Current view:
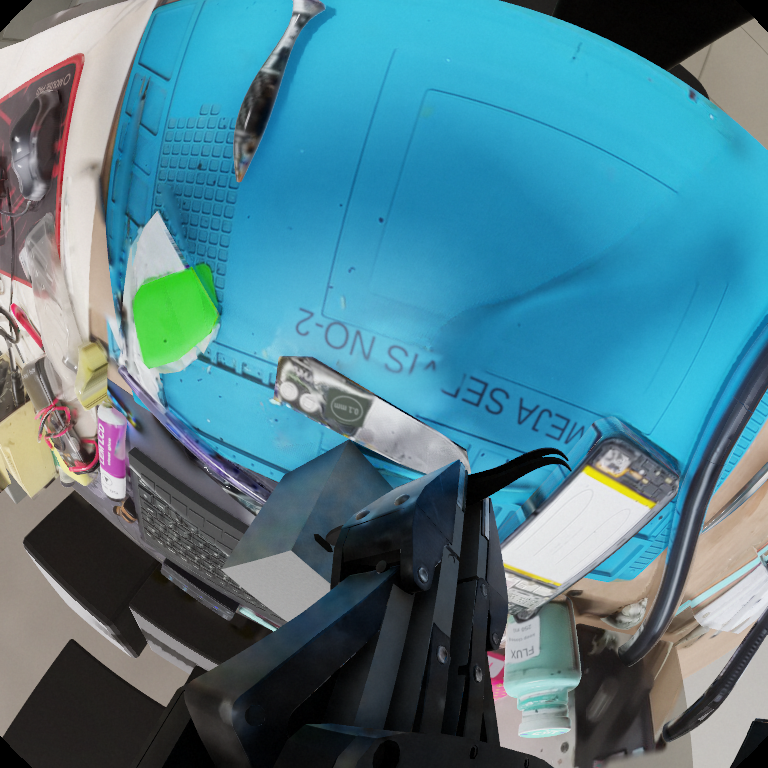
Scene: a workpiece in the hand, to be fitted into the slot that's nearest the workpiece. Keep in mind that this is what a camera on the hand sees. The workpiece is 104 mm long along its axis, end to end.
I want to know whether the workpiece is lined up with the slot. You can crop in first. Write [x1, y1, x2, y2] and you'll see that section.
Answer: [270, 490, 370, 590]
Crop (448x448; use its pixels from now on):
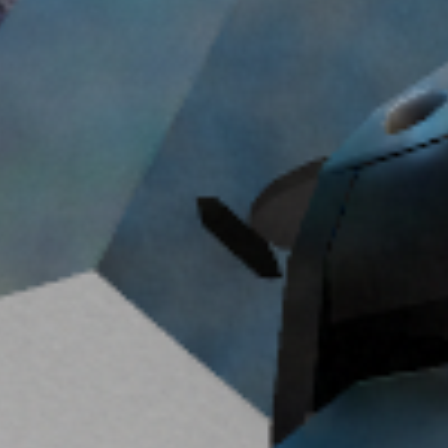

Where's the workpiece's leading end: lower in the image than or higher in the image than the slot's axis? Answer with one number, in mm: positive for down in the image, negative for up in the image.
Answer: 0
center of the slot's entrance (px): (239, 238)
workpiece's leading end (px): (265, 228)
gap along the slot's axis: 2 mm
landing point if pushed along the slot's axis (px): (249, 233)
